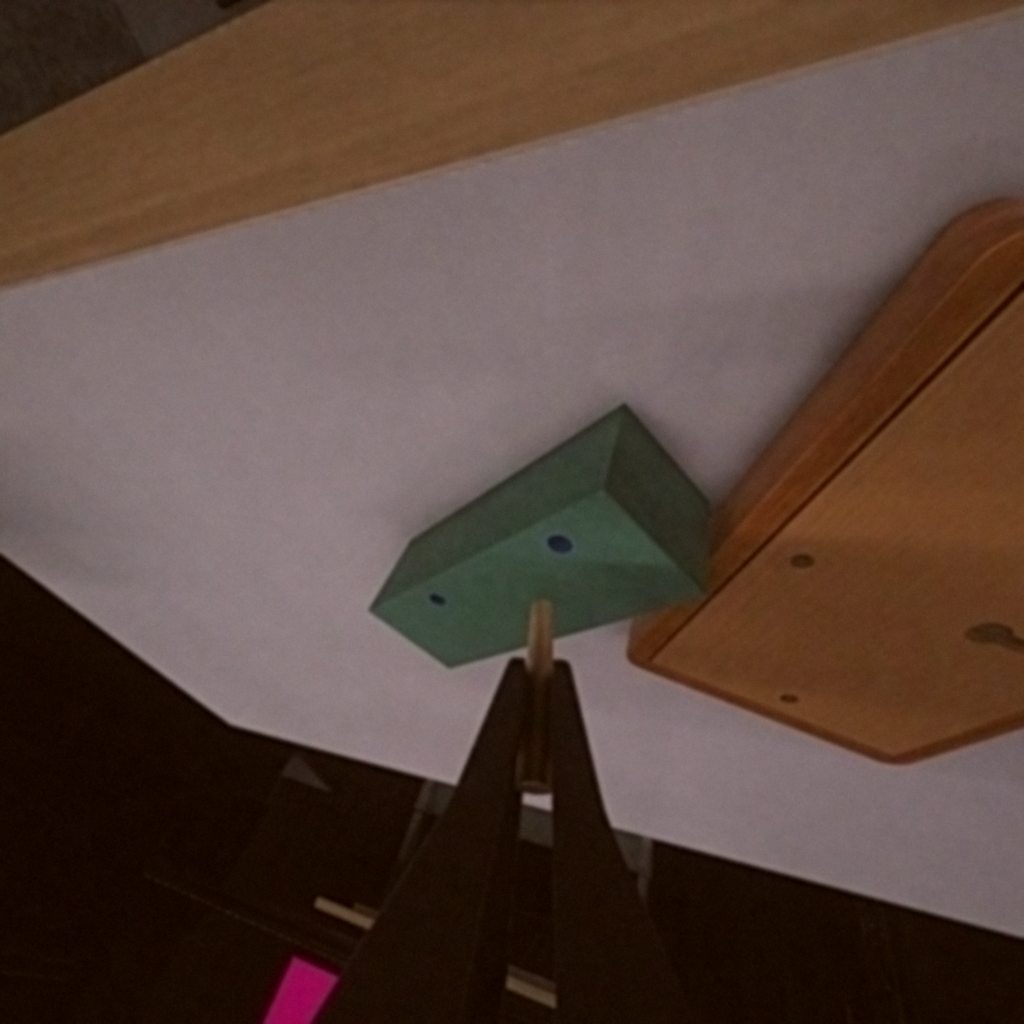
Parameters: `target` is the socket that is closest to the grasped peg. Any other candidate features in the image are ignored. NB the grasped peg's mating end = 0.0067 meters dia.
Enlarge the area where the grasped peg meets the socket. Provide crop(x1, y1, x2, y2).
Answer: crop(370, 510, 640, 780)
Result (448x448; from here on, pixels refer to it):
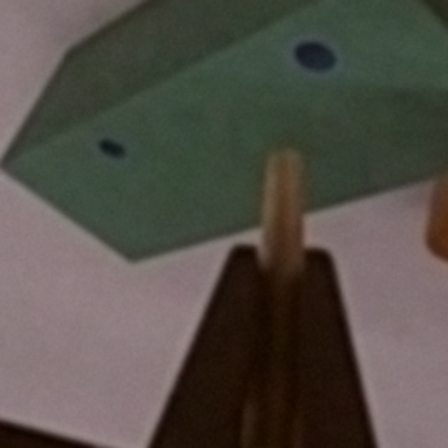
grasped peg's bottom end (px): [285, 158]
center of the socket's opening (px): [314, 57]
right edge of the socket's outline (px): [336, 63]
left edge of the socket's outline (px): [293, 50]
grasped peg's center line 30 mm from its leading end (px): [278, 366]
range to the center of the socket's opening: 13.3 cm
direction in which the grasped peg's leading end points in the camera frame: [0.08, -0.71, 0.70]
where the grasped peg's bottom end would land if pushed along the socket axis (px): [316, 58]
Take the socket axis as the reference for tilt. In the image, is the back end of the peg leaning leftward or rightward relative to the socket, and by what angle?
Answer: Rightward, 13°
